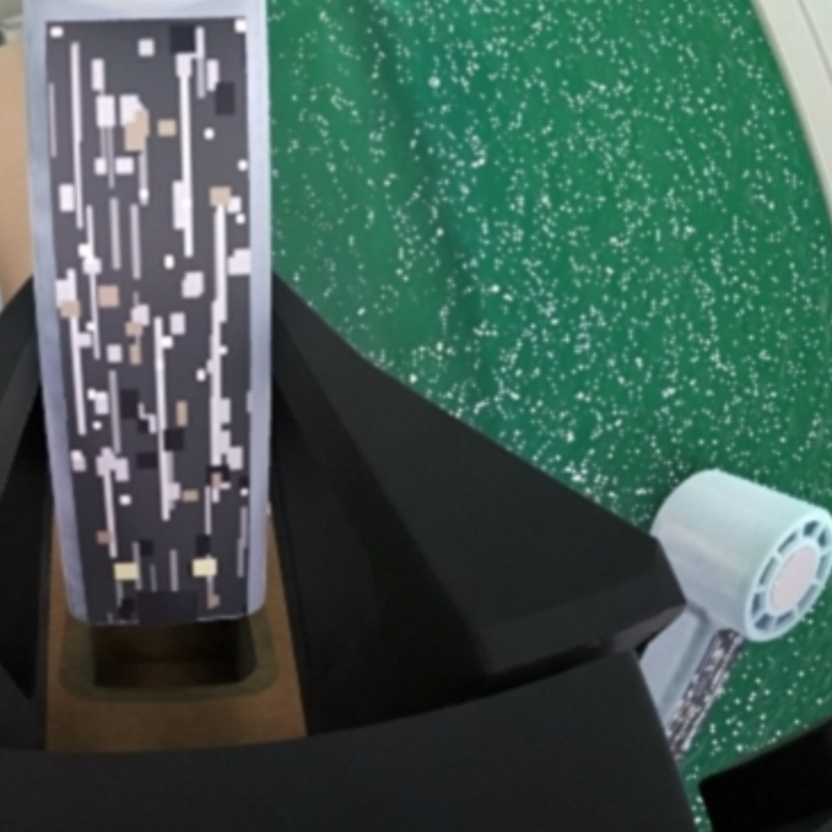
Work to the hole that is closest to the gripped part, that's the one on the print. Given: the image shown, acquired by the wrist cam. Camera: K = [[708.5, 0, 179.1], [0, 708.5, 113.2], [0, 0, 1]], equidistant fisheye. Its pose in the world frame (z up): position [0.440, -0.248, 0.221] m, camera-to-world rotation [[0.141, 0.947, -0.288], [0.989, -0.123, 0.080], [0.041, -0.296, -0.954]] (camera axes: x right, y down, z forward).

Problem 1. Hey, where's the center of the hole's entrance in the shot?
(166, 630)
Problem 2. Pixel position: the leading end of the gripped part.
(163, 566)
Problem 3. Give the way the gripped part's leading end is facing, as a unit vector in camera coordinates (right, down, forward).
[0.03, 1.00, 0.04]
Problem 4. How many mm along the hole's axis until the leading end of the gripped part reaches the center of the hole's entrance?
28 mm
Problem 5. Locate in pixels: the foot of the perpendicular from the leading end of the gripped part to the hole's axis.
(164, 526)
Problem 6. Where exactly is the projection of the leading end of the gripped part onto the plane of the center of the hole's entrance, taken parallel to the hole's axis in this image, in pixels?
(166, 670)
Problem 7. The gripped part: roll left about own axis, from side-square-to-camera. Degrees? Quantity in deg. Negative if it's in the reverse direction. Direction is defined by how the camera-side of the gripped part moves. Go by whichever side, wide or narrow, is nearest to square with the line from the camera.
-1
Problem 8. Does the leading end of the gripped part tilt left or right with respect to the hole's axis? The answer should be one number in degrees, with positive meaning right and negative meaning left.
+1
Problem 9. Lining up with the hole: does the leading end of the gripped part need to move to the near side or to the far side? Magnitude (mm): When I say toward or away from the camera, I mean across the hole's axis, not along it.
far side, 12 mm
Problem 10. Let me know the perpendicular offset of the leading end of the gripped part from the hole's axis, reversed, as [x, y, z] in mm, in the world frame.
[-4.1, 0.9, -11.4]
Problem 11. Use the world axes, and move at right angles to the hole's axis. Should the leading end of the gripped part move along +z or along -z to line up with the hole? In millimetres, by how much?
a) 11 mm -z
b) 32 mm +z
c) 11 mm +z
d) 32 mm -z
a
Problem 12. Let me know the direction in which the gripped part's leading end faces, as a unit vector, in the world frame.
[0.94, -0.09, -0.33]
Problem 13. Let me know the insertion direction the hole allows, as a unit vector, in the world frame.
[0.93, -0.11, -0.35]
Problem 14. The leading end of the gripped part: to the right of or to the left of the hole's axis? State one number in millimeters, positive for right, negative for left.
0
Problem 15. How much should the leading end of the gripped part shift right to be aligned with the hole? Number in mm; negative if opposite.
0
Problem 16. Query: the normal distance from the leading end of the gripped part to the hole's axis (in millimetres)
12 mm
